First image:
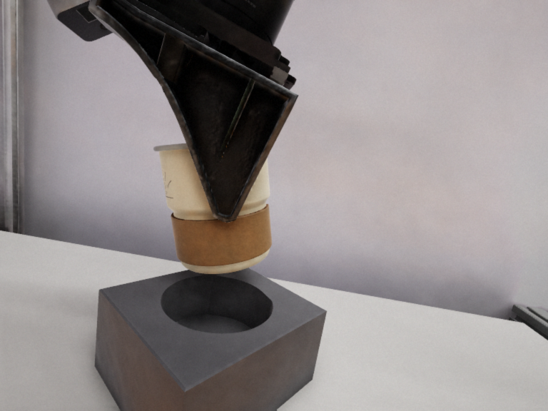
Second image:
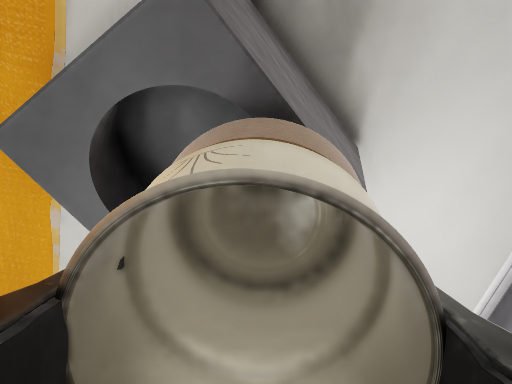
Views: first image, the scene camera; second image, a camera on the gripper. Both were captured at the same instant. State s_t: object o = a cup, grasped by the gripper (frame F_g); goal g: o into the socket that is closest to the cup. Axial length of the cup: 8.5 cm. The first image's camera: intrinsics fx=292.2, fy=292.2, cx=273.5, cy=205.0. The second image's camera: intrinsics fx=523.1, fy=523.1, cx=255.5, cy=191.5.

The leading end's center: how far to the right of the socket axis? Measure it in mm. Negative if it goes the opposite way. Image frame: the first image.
1.1

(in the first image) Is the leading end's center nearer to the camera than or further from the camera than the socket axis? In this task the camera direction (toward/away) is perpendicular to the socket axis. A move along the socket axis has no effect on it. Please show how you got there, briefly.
The first image: leading end at [226, 257], socket at [219, 299]
The second image: leading end at [262, 212], socket at [183, 176]
Let g be the gap along the axis, d the offset away from the first image's camera, and s the offset to the right in the first image
s ≈ 1.1 mm
In the first image it looks 30.1 mm out along the axis: 0.87 g + 0.49 d = 30.1
In the second image it looks 29.8 mm across the axis (right is positive): 0.95 d + 0.31 s = 29.8
Solving: g = 17.1 mm, d = 31.0 mm
=> further

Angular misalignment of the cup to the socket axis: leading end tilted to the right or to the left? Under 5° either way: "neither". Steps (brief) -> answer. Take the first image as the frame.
Leading end at [226, 257]
20 mm back along its center line: [223, 231]
If it were straight, that would be at [230, 231]
The difference has a component of 6.3 px to the left
At about 1.37 px/mm, that's 6.3 / 1.37 = 4.6 mm
Its rear end leans asin(4.6 / 20) = 13° that way, so its leading end points to the right
=> right
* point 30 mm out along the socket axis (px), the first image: [225, 256]
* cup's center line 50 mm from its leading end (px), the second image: [254, 280]
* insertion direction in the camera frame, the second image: [0.07, -0.52, 0.85]
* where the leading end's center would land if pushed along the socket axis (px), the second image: [264, 186]
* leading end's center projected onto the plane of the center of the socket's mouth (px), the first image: [223, 278]
